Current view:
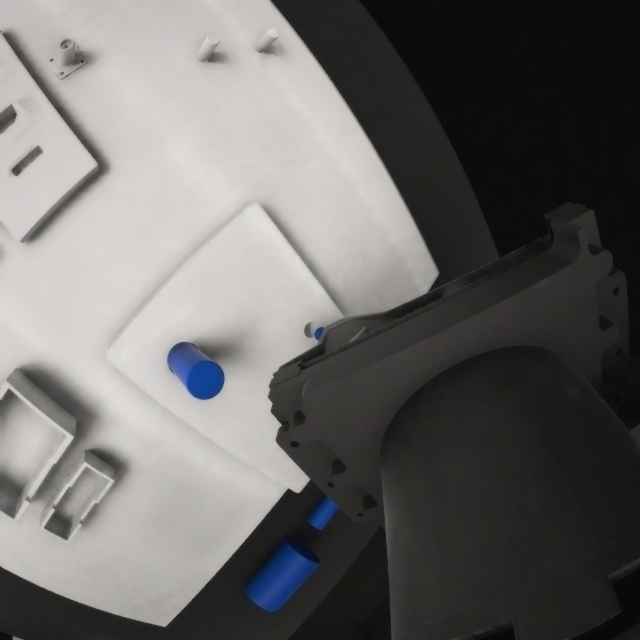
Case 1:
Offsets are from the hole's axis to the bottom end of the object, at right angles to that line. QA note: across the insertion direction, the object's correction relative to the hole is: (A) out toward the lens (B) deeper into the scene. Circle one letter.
A
